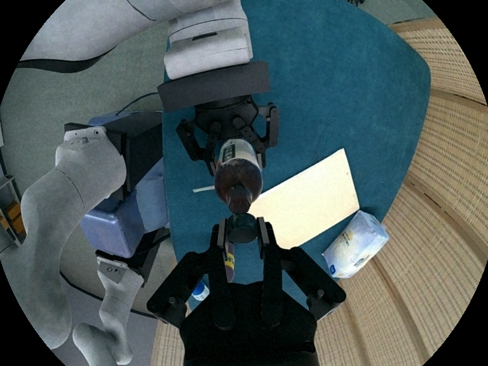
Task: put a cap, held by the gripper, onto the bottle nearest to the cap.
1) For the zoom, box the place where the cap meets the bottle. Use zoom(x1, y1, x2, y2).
zoom(190, 150, 290, 250)
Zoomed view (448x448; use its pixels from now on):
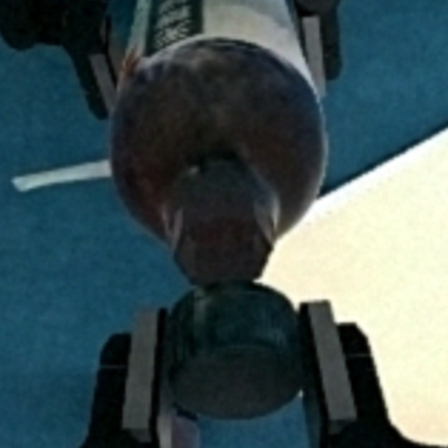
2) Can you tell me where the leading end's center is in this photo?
(232, 321)
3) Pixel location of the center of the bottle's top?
(222, 253)
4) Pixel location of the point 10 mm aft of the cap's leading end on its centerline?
(235, 356)
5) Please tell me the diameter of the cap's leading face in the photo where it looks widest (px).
129
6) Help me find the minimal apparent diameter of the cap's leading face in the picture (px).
79
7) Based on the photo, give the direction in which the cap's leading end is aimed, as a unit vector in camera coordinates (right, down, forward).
[-0.06, -0.63, 0.77]
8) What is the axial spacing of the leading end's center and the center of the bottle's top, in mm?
15
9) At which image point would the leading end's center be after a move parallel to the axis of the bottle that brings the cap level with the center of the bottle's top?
(230, 280)
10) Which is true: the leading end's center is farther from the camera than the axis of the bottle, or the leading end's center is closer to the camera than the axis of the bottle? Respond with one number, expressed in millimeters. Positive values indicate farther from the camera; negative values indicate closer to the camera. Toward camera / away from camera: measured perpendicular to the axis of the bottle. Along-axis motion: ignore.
8
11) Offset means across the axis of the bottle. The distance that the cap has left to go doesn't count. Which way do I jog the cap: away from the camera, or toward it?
toward
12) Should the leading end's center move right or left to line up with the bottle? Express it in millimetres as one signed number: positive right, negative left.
-2
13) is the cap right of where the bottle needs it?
yes
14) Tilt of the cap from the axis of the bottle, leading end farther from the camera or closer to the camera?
Closer
